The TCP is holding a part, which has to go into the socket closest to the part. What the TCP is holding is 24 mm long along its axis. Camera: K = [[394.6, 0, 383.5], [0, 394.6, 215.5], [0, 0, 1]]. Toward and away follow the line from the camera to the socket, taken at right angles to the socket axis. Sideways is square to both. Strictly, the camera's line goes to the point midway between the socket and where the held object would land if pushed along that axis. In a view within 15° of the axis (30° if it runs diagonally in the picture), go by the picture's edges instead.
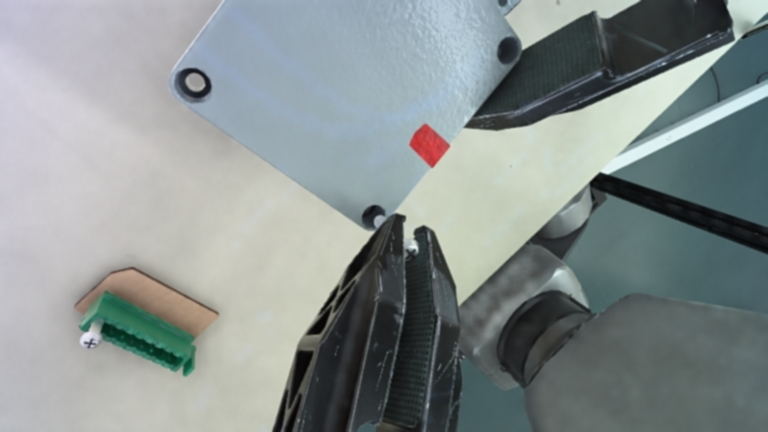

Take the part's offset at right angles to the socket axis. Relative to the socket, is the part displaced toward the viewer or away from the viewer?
Away from the viewer

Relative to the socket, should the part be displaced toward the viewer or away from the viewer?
Toward the viewer
